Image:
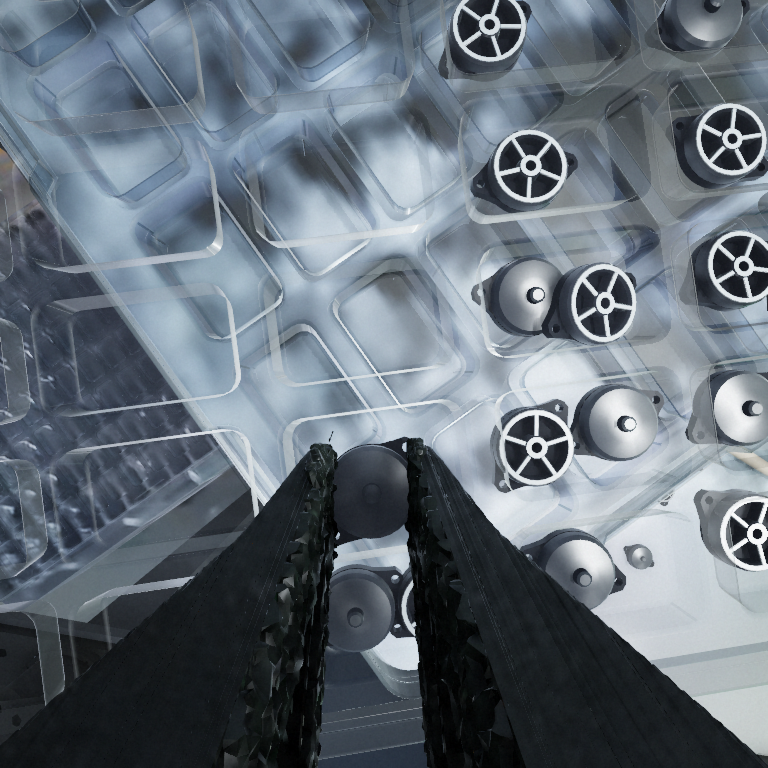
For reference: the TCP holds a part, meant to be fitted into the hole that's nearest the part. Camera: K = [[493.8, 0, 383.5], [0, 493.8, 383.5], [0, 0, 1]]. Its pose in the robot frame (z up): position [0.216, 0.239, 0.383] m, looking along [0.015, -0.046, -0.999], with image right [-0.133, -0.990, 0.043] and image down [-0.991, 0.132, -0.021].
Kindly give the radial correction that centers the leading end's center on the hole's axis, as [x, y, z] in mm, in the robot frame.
[3.5, -2.4, 0.0]
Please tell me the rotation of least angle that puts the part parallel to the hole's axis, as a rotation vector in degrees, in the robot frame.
[0, -5, 0]
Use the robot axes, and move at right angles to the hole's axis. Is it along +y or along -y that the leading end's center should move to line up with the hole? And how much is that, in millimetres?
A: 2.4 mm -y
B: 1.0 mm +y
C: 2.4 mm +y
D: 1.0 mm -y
A
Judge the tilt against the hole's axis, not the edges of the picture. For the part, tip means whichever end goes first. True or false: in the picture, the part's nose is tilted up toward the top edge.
False
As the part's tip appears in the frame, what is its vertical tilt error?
Tip tilted down
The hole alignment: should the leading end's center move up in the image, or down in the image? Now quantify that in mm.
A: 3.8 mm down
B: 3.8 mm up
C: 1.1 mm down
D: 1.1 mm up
B
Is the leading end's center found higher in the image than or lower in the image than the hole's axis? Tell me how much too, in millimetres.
Lower, 3.8 mm
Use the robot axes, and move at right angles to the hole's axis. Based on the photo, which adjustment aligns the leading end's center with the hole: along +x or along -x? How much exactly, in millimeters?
+x, 3.5 mm
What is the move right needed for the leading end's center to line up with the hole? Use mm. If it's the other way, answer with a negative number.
1.9
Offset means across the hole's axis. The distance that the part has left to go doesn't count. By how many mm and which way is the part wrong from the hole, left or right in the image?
1.9 mm left
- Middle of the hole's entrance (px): (379, 466)
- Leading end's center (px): (371, 489)
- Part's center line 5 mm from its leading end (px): (371, 492)
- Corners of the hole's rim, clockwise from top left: (277, 420), (463, 395), (479, 511), (293, 539)
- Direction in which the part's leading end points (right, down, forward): [-0.04, 0.10, 0.99]
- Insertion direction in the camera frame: [-0.04, 0.02, 1.00]
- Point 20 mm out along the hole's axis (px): (382, 482)
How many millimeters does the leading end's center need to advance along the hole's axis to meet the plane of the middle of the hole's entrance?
Can't tell exactly from nearly end-on: probably 0 to 10 mm. A side view would settle it.
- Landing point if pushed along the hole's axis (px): (370, 483)
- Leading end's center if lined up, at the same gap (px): (380, 471)
